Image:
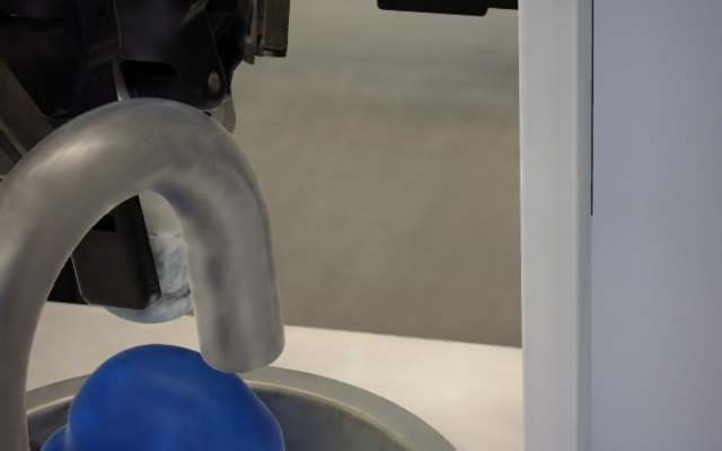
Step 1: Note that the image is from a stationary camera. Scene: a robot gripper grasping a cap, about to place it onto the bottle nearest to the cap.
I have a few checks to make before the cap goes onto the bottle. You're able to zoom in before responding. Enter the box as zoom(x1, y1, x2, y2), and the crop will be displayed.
zoom(30, 210, 270, 450)
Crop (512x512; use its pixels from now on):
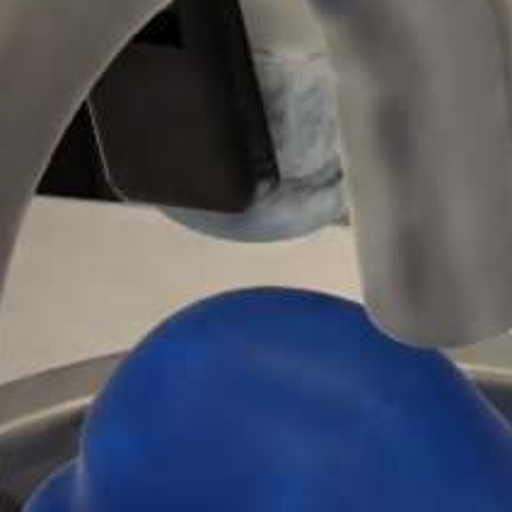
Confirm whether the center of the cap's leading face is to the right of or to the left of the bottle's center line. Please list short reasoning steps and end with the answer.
Bottom at (245, 176), bottle at (269, 313)
Gap along the axis ≈ 17.3 mm
Pushed straight on, it lands at (255, 303)
Its miss has a component of 12.6 px to the left
Scale that way ≈ 8.61 px/mm
Offset = 12.6 / 8.61 = 1.5 mm
Answer: left
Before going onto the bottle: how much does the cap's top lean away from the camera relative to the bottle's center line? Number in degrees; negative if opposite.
-8
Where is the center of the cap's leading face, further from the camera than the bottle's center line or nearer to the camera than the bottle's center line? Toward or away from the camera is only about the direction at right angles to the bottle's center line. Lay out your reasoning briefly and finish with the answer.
Bottom at (245, 176), bottle at (269, 313)
Gap along the axis ≈ 17.3 mm
Pushed straight on, it lands at (255, 303)
Its miss has a component of 11.0 px further from the camera
Scale that way ≈ 4.45 px/mm
Offset = 11.0 / 4.45 = 2.5 mm
Answer: further
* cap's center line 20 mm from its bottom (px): (262, 38)
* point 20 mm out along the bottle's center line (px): (257, 166)
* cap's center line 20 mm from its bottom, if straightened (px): (232, 25)
